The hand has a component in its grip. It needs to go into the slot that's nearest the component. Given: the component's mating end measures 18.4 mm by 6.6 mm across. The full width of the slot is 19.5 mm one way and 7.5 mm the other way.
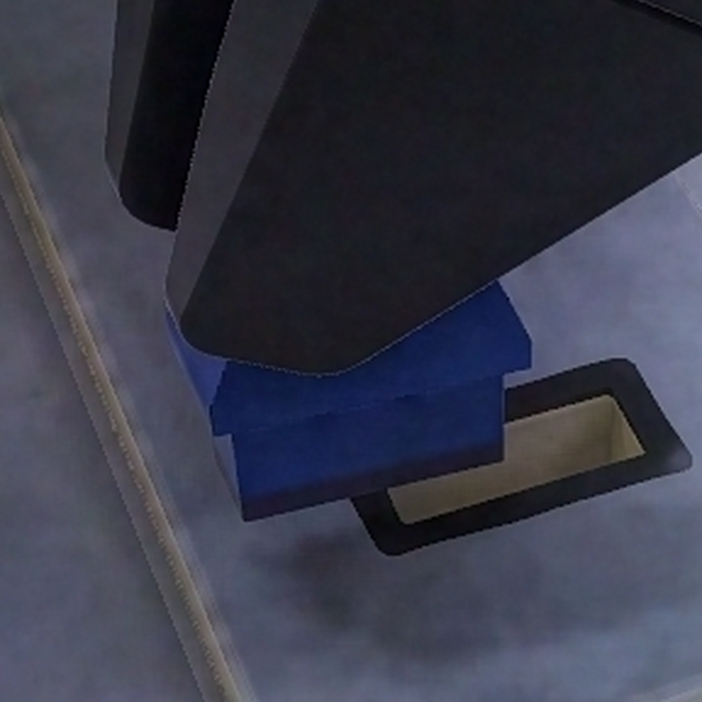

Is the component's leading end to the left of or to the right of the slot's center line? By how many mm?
Left, 10.5 mm

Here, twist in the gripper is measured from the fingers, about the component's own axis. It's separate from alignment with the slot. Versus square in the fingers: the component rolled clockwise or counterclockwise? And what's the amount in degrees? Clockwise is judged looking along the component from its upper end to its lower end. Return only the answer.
0°

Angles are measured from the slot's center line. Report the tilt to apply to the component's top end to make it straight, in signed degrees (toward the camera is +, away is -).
+6°

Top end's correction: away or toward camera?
toward

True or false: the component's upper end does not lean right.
false

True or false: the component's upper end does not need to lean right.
true

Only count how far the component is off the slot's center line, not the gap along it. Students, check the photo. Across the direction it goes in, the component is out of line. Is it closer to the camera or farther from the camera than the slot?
Closer

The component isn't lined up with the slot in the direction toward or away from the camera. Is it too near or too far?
Too near

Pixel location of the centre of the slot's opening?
[511, 453]

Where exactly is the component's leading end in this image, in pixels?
[362, 459]

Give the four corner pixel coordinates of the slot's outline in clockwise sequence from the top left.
[367, 453], [611, 384], [650, 453], [403, 526]

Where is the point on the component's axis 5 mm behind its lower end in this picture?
[358, 406]

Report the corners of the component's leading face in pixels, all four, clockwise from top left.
[214, 458], [470, 401], [504, 461], [243, 523]

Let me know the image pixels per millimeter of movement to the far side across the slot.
10.2

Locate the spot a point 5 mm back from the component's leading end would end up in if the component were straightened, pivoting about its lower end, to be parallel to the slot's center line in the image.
[354, 411]

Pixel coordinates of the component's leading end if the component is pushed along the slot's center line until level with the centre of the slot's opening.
[369, 511]
